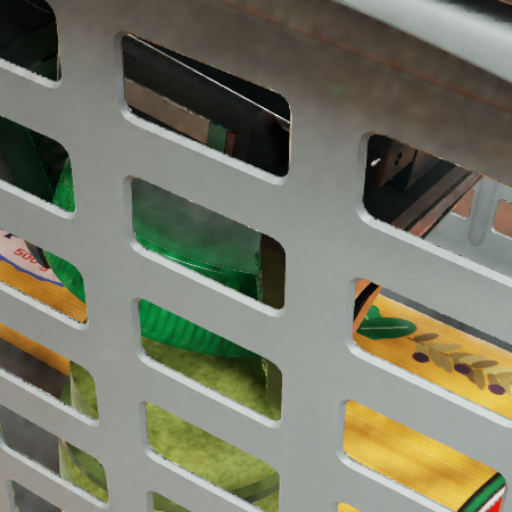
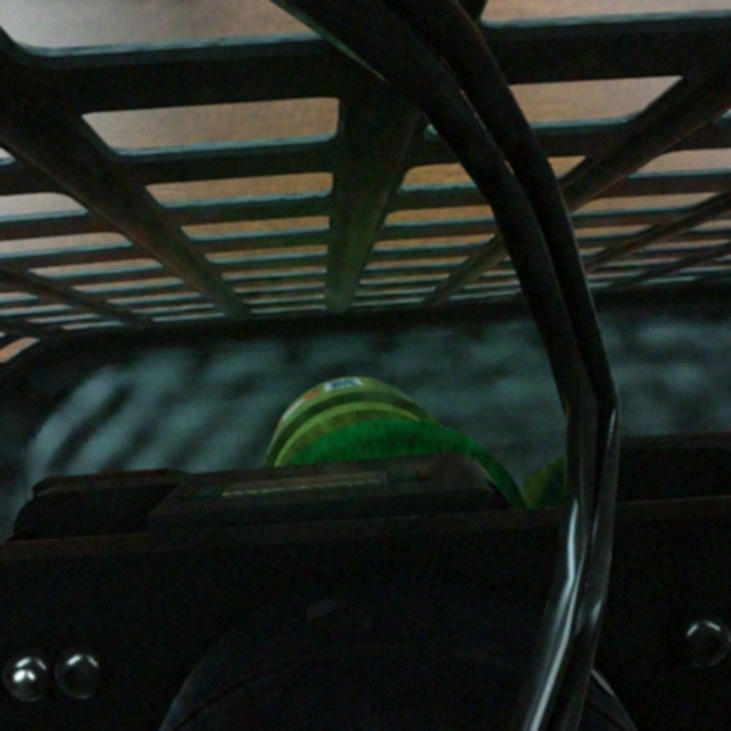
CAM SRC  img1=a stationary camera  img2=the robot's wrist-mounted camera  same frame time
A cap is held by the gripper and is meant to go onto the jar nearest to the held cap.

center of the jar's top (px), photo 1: (194, 354)
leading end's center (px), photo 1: (184, 272)
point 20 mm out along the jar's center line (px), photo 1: (197, 291)
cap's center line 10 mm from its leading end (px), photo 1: (197, 236)
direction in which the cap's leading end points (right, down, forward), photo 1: [-0.34, 0.83, 0.44]
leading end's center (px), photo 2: (393, 540)
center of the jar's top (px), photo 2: (368, 513)
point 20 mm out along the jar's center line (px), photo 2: (375, 536)
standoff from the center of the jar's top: 23.5 mm
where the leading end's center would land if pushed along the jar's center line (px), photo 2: (382, 512)
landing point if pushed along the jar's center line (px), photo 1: (182, 347)

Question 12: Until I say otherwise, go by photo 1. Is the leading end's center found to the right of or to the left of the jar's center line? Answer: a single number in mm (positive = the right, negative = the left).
-3.0

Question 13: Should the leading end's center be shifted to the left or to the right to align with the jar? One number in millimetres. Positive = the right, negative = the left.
+3.0

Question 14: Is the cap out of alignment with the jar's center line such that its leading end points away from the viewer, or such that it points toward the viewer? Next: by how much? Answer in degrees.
10 degrees toward

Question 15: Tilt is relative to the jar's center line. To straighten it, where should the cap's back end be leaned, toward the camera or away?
It should be leaned toward the camera.

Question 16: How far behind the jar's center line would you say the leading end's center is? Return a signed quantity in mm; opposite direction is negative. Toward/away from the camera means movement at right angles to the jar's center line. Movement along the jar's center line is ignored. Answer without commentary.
+2.5

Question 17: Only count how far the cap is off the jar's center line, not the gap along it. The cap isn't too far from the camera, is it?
Yes, it is.

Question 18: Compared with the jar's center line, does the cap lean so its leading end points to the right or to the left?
left
